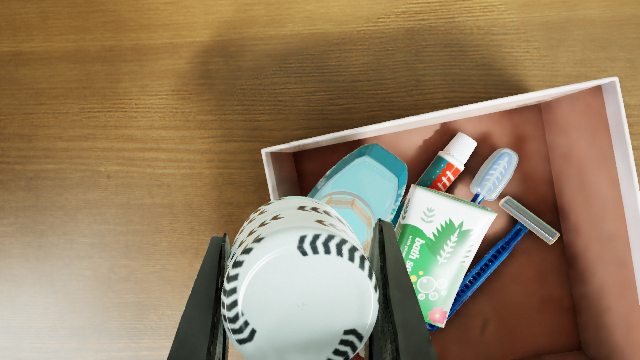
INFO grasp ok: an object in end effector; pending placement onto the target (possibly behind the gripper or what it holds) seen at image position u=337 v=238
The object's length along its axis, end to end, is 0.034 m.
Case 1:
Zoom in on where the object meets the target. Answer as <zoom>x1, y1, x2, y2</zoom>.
<zoom>130, 100, 380, 350</zoom>
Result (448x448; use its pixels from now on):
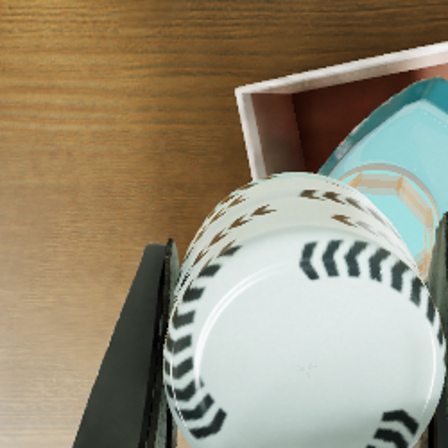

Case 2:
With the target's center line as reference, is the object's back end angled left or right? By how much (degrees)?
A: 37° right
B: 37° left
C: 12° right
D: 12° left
C

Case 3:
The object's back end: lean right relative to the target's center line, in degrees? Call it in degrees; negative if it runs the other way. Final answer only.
12

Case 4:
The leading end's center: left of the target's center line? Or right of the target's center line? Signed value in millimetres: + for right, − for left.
-8.8

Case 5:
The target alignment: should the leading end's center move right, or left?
right

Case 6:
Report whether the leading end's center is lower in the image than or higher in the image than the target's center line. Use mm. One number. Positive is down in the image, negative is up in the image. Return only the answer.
-3.6

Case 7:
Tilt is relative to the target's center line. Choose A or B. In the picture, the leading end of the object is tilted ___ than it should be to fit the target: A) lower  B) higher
B

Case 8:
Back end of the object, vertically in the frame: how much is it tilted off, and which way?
3°, down

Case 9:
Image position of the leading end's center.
x=295, y=276

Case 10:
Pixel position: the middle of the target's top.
x=371, y=248

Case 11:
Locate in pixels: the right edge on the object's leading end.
x=401, y=273

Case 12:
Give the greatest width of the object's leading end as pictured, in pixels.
214 px

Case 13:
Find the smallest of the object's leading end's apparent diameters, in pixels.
206 px

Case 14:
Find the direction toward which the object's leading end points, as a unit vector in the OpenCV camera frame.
[-0.10, -0.12, 0.99]

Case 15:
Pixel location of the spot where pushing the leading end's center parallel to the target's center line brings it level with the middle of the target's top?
x=327, y=230

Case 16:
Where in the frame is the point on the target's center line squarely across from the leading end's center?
x=353, y=301

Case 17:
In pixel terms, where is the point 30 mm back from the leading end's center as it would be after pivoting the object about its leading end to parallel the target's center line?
x=251, y=341
